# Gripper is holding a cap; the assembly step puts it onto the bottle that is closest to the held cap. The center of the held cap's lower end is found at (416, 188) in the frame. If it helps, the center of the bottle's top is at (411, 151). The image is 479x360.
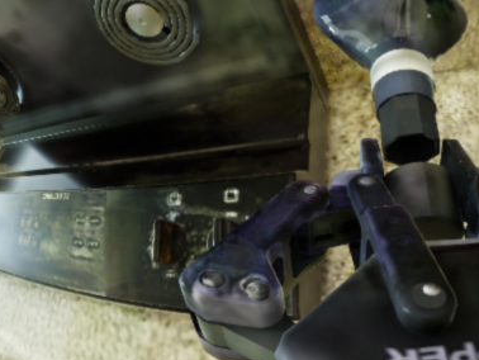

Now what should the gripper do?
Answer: Swing the cap's rear end 11° farther from the camera, pivoting on its leading end. Move the cap 2.4 mm closer to the camera. Then push it straight on.
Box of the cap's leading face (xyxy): [377, 161, 454, 210]
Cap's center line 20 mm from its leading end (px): (421, 228)
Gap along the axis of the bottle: 17.0 mm
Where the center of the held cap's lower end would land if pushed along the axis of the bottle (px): (411, 154)
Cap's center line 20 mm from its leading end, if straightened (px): (420, 232)
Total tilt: 11°
